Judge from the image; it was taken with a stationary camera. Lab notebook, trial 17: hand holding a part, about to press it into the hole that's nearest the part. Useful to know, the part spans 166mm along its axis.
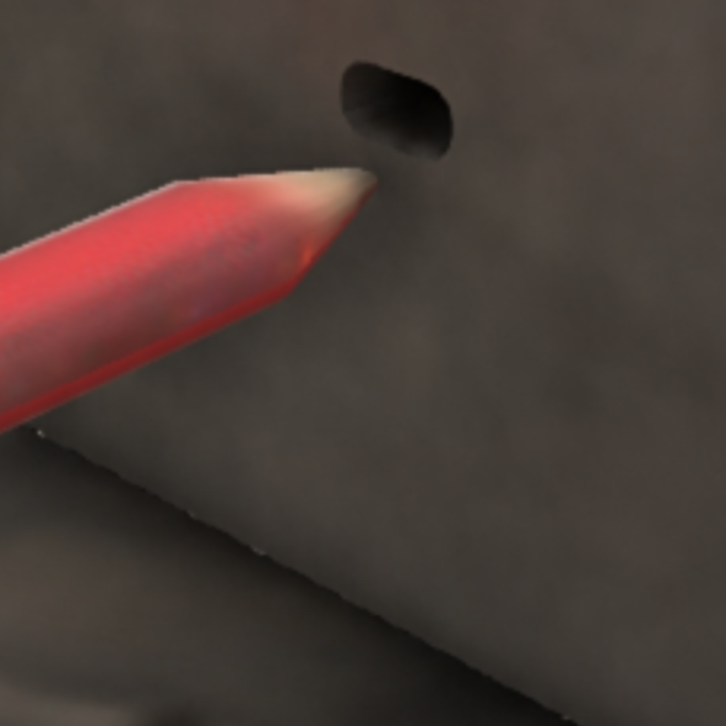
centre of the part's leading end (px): (364, 178)
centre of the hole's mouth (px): (395, 111)
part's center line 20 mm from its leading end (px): (176, 262)
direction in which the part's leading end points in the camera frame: [0.75, -0.21, 0.63]
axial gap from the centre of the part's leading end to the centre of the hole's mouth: 3.0 mm
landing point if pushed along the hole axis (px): (391, 168)
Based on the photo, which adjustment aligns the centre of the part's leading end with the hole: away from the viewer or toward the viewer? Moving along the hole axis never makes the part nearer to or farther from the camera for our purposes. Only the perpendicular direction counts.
toward
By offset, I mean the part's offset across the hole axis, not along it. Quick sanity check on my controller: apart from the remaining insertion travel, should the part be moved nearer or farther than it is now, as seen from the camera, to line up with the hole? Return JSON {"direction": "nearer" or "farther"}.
{"direction": "nearer"}
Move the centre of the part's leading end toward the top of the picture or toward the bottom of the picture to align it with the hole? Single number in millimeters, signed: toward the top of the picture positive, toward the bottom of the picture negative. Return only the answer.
+3.9
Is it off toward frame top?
No
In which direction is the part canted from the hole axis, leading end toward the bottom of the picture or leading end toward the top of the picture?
up
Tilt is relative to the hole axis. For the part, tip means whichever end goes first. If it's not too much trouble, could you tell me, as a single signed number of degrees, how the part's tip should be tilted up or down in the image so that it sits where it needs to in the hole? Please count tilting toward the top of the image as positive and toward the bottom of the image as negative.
-3°
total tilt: 3°
